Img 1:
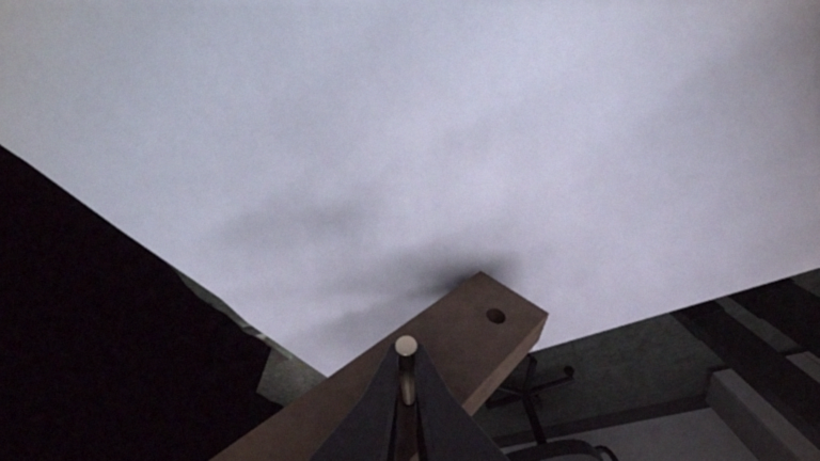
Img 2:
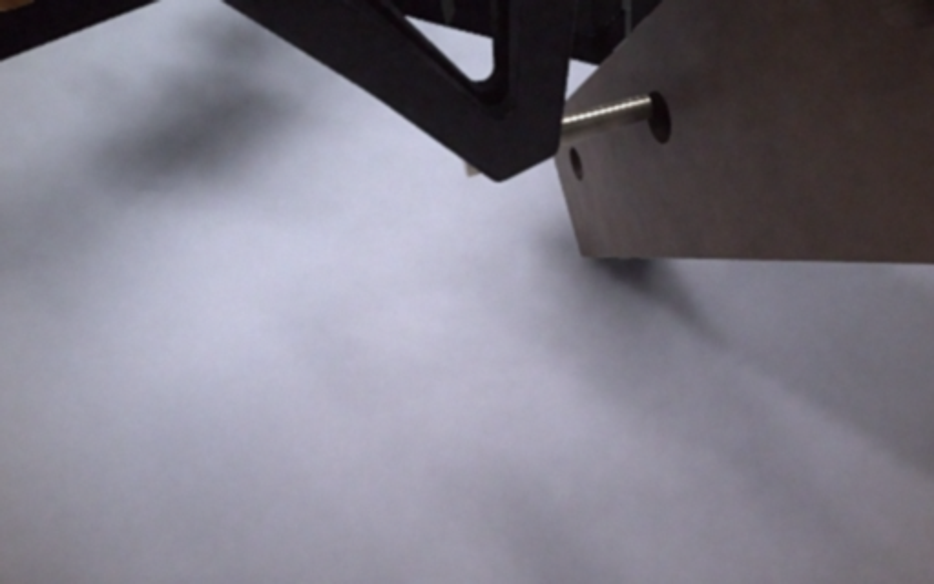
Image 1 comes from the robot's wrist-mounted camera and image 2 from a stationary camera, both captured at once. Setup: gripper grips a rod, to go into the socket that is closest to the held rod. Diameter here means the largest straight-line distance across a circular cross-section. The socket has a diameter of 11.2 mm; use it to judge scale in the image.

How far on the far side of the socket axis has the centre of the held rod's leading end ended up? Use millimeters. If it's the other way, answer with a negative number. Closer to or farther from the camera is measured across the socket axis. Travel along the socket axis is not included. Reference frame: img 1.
-3.3
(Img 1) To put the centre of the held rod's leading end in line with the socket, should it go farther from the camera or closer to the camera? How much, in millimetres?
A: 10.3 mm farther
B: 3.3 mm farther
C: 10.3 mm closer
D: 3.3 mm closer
B
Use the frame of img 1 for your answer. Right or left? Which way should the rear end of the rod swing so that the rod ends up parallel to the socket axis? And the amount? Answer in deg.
Left, 1 deg
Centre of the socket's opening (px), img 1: (408, 393)
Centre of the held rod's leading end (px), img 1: (408, 398)
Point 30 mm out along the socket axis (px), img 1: (405, 356)
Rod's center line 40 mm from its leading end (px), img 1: (406, 345)
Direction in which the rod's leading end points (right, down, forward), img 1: [0.02, 0.84, 0.54]
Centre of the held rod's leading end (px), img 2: (647, 105)
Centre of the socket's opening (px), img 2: (658, 117)
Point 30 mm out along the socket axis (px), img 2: (523, 157)
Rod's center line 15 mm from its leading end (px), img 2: (579, 125)
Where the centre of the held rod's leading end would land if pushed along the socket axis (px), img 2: (658, 102)
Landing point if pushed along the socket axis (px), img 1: (409, 401)
